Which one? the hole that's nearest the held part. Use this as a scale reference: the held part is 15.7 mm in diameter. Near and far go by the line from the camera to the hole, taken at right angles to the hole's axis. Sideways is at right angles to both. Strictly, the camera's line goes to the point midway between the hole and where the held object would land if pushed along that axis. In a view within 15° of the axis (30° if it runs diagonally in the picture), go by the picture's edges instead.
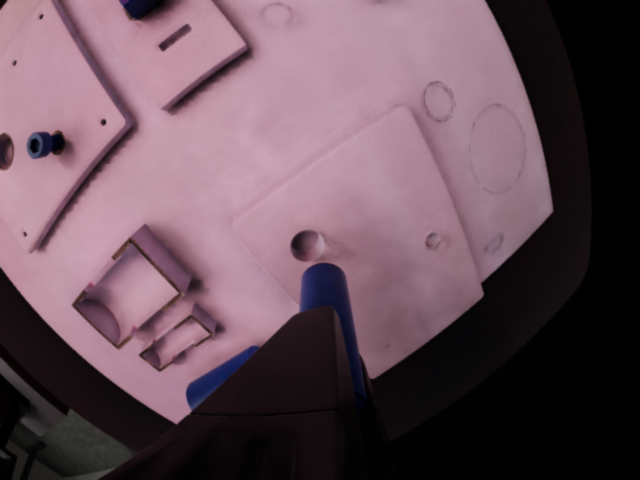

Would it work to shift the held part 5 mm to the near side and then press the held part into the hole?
Not yet. That move goes the wrong way. Tilt the held part's tail end 13° right, pivoting on its leading end. Shift the held part 5 mm to the far side. Then push it straight in.
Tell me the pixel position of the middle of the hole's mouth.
(307, 246)
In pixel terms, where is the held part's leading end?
(323, 281)
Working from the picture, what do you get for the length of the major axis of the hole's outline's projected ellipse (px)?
34 px
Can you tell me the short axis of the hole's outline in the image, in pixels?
31 px
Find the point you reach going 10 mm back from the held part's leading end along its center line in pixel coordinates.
(324, 299)
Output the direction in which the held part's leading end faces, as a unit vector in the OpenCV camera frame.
[-0.02, -0.45, 0.90]
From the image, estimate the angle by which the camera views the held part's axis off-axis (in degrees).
35°
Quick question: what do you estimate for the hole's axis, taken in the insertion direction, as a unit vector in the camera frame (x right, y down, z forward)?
[-0.22, -0.35, 0.91]
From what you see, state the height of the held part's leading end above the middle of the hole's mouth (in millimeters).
44 mm
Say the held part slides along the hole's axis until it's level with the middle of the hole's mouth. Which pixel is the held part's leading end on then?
(302, 237)
